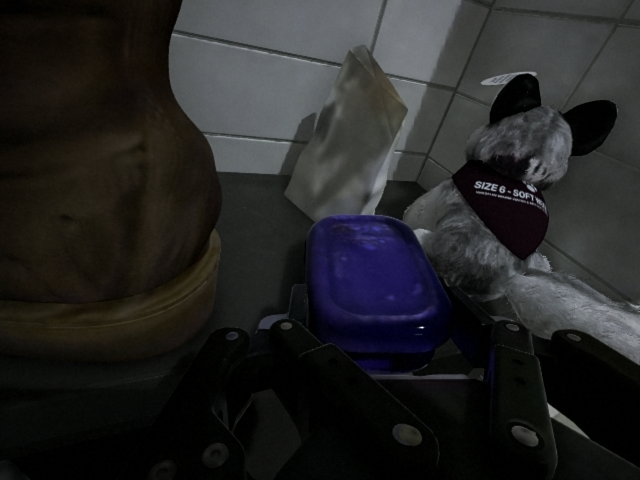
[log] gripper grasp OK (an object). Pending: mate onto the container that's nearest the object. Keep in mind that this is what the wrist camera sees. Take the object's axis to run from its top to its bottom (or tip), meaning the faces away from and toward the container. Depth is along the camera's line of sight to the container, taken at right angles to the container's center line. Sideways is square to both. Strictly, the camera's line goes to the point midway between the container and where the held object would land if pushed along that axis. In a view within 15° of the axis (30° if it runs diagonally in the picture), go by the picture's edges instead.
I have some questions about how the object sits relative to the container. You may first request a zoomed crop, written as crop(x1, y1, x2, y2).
crop(170, 150, 490, 470)
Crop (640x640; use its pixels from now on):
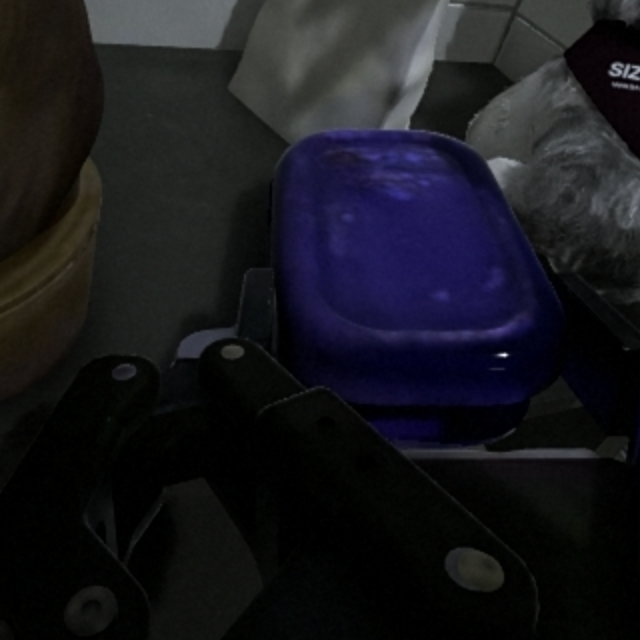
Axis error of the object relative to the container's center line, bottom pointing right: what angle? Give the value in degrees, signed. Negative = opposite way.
11.6
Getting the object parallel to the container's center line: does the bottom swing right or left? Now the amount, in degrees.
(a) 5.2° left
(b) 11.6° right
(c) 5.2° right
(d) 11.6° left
d
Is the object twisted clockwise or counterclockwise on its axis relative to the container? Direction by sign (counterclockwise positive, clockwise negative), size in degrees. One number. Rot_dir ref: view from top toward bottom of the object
-1.4
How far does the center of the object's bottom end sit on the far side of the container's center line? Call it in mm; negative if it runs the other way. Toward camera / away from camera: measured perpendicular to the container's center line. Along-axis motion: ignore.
-4.8
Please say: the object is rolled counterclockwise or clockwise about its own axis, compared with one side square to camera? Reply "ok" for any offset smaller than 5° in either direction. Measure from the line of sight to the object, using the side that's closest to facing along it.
counterclockwise
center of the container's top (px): (384, 270)
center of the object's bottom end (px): (396, 244)
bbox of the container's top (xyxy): [267, 161, 529, 439]
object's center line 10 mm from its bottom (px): (400, 216)
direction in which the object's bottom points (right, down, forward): [-0.02, 0.84, 0.54]
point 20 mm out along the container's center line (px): (404, 221)
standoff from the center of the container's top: 14.8 mm
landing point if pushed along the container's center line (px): (381, 280)
